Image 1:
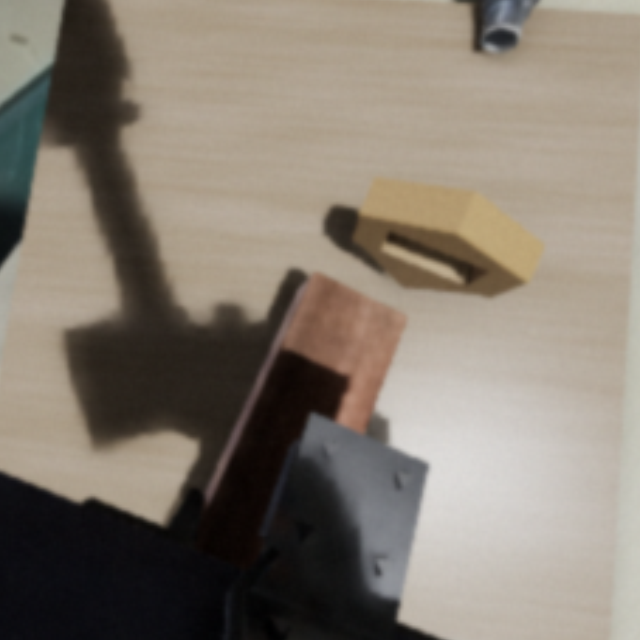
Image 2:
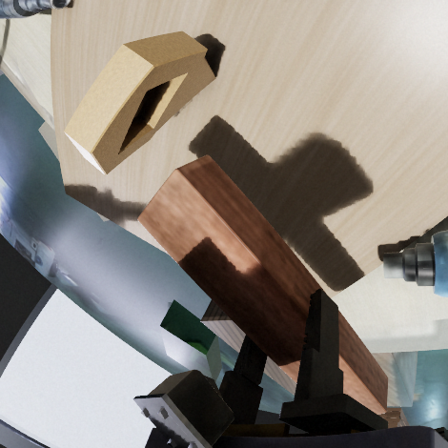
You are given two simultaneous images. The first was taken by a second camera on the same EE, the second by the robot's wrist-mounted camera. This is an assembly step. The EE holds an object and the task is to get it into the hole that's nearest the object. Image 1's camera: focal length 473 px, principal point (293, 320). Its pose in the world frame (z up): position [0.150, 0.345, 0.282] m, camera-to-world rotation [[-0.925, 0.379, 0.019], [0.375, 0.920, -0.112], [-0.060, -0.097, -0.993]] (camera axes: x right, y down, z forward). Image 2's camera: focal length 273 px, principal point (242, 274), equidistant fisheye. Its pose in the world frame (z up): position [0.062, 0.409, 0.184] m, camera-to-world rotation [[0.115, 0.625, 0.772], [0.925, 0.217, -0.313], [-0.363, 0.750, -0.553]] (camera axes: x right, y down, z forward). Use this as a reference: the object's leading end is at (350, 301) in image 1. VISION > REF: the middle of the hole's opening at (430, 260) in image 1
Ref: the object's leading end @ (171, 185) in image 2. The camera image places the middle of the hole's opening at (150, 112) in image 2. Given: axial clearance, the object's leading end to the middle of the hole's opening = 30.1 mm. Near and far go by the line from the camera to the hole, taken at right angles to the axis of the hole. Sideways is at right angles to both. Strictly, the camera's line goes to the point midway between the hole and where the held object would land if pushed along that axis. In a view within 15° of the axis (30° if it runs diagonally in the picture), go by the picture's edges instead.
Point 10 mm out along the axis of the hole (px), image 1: (421, 281)
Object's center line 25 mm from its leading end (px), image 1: (326, 357)
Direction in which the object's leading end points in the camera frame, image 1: [0.40, -0.89, 0.24]
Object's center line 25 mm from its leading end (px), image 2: (203, 221)
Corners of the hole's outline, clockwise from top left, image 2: (146, 90), (188, 72), (154, 128), (117, 155)
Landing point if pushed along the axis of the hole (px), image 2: (127, 149)
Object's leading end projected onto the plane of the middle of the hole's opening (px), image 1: (379, 234)
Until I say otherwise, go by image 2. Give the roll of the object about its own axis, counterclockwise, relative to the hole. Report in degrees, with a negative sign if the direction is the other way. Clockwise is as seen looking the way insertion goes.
-12
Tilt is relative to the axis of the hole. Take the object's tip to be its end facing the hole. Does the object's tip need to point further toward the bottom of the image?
Yes
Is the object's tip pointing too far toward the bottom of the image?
No
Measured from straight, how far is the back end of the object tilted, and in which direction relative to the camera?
8°, toward the camera
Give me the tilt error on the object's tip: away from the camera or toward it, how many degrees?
Away from the camera, 8°
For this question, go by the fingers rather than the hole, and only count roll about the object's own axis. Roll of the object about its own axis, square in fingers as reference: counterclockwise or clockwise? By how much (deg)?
2° clockwise
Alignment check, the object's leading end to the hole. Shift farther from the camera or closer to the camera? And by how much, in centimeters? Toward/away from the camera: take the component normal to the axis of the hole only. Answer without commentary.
1.23 cm closer
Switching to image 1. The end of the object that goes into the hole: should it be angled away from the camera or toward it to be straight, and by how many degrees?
Toward the camera, 10°
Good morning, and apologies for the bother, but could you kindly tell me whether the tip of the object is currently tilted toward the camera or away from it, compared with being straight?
Away
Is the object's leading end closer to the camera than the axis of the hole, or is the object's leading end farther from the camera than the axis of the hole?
Closer
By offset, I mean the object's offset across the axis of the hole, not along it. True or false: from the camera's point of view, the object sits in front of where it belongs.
True
